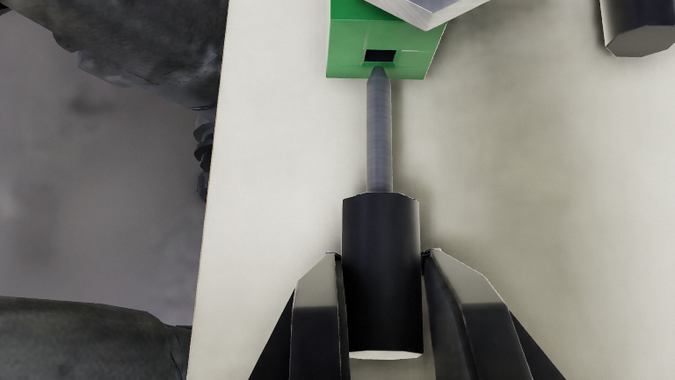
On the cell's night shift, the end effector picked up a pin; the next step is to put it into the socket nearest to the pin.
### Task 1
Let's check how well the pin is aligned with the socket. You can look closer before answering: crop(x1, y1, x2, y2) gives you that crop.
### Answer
crop(300, 0, 550, 250)
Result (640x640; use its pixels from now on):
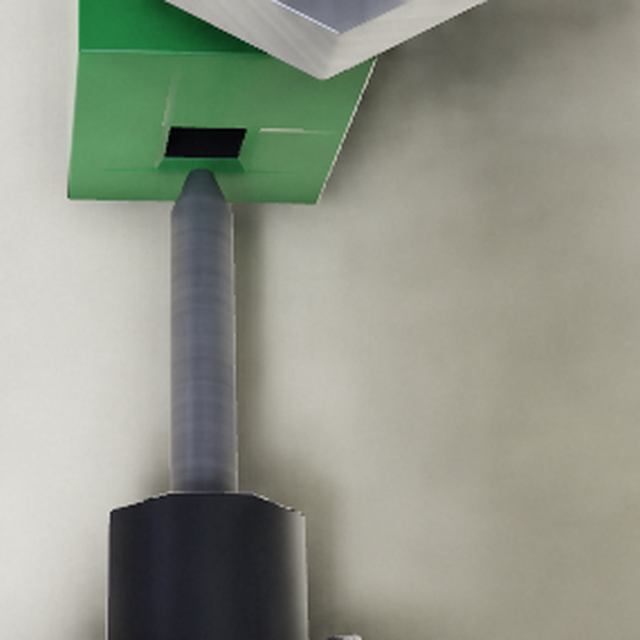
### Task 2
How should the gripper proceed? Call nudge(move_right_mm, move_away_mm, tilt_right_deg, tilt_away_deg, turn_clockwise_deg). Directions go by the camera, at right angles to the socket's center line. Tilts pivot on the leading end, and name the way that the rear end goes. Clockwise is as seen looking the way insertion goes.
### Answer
nudge(0.4, 2.5, 0, 4, 0)
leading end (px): (200, 172)
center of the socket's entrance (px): (205, 147)
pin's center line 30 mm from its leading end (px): (204, 532)
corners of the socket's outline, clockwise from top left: (170, 128), (247, 129), (239, 165), (165, 164)
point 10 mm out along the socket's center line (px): (206, 261)
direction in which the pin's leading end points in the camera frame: [0.01, -0.94, 0.34]
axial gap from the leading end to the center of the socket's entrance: 3 mm
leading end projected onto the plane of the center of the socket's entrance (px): (200, 132)
